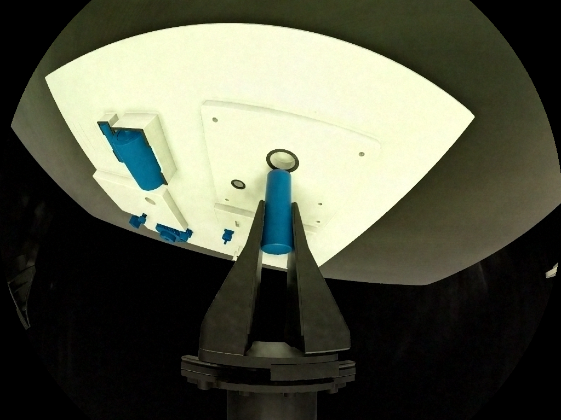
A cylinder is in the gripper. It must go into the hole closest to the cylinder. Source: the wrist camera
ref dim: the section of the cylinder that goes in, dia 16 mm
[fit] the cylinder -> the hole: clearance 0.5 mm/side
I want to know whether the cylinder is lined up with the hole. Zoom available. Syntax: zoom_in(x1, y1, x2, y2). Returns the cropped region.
zoom_in(190, 130, 350, 290)
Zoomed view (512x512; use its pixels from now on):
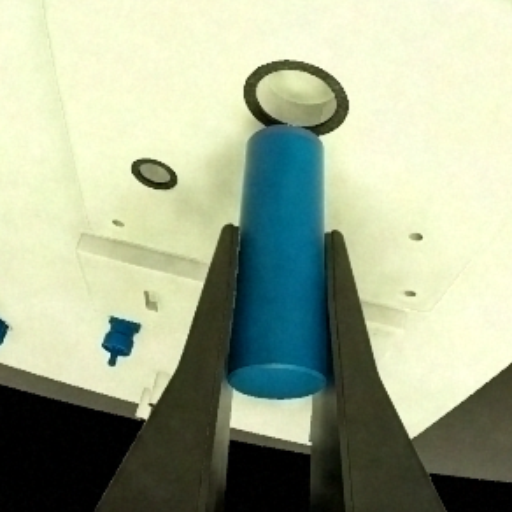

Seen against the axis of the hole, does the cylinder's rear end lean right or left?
right

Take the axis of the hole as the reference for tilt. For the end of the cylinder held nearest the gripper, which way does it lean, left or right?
right

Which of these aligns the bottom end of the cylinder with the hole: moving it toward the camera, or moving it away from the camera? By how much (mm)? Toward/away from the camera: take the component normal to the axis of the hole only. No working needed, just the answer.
4 mm toward

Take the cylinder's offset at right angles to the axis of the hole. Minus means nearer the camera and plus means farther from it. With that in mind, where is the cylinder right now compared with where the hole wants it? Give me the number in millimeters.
+4 mm

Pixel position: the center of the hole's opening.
[295, 101]

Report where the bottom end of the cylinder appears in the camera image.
[284, 149]

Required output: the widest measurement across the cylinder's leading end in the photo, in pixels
80

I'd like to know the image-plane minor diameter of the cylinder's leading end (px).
52

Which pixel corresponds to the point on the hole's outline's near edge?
[303, 71]

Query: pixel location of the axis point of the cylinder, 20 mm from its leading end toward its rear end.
[282, 232]

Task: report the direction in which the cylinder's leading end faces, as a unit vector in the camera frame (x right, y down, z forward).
[0.02, -0.85, 0.52]

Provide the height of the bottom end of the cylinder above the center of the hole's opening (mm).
11

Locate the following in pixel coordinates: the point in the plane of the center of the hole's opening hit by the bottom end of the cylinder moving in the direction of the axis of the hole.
[294, 112]
